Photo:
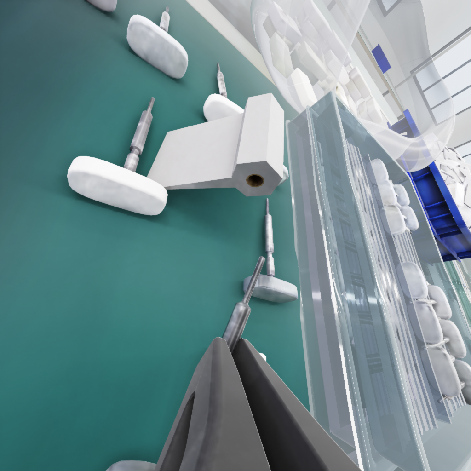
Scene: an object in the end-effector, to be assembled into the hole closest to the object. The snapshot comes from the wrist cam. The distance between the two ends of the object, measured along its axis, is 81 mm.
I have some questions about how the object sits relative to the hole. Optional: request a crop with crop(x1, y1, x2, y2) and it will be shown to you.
crop(180, 160, 380, 360)
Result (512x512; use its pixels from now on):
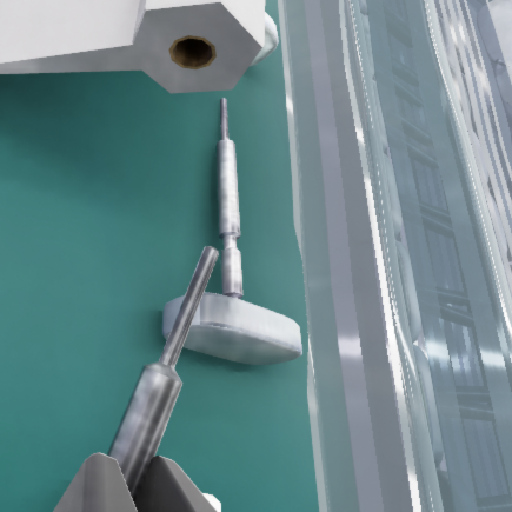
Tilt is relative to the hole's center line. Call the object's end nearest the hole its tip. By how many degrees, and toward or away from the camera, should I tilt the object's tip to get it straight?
9 degrees, away from the camera.
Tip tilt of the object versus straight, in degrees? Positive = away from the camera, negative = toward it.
-9°
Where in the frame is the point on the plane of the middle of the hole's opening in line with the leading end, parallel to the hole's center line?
(224, 75)
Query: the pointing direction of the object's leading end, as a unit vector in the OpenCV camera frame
[0.40, -0.87, 0.28]
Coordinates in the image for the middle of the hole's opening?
(192, 53)
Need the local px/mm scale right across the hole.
5.9
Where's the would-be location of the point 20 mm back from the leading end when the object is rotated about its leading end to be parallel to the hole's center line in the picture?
(203, 392)
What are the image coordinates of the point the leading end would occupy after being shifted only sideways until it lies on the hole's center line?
(173, 230)
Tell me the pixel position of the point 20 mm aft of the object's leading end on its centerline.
(160, 380)
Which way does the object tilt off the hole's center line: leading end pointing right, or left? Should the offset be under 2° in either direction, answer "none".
Right
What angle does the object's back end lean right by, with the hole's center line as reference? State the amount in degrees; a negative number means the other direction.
-17
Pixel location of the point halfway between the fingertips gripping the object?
(110, 491)
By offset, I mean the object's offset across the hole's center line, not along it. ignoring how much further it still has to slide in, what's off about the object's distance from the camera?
it's too far
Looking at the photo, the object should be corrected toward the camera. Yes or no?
Yes
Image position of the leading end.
(212, 247)
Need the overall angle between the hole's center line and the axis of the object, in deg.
19°
